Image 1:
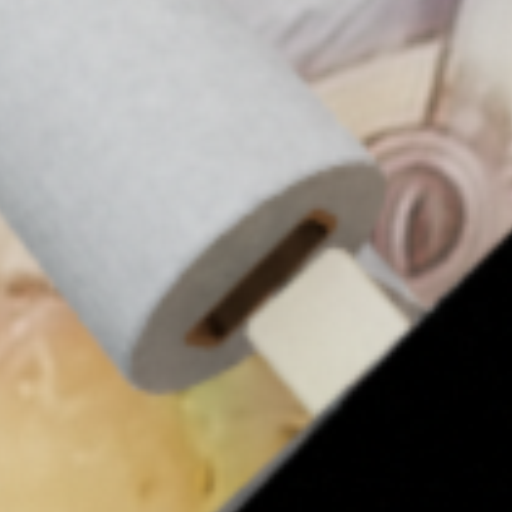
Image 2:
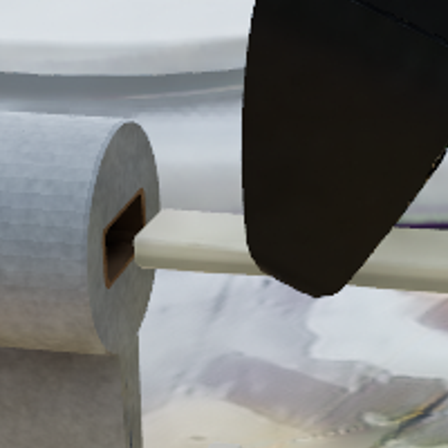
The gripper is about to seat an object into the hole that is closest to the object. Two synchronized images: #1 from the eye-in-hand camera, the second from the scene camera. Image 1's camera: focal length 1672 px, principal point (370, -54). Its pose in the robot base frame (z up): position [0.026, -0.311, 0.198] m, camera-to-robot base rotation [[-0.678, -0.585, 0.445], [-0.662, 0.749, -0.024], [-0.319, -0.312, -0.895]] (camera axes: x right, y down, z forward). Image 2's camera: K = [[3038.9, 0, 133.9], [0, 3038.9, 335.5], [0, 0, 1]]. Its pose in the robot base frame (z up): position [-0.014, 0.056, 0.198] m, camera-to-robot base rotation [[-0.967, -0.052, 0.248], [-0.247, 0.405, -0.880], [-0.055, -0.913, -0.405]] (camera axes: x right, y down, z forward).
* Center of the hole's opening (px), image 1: (263, 280)
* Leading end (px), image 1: (292, 286)
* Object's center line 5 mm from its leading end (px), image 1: (326, 327)
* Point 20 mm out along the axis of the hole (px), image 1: (404, 448)
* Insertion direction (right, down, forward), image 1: [-0.63, -0.63, 0.45]
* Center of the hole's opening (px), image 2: (124, 237)
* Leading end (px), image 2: (145, 237)
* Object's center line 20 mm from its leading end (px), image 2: (298, 249)
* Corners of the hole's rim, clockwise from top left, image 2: (141, 190), (144, 241), (108, 285), (104, 233)
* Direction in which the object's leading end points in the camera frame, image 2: [-0.95, -0.09, 0.31]
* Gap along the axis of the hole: 2.3 mm
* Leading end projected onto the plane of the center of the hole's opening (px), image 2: (128, 235)
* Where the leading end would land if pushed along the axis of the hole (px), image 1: (277, 268)
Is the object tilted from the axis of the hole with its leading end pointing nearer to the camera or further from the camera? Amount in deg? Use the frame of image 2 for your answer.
1° further
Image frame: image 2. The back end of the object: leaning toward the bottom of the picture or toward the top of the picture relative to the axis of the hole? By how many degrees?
0°
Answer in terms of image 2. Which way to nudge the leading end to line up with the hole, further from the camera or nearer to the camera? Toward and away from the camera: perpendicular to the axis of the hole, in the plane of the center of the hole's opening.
Nearer
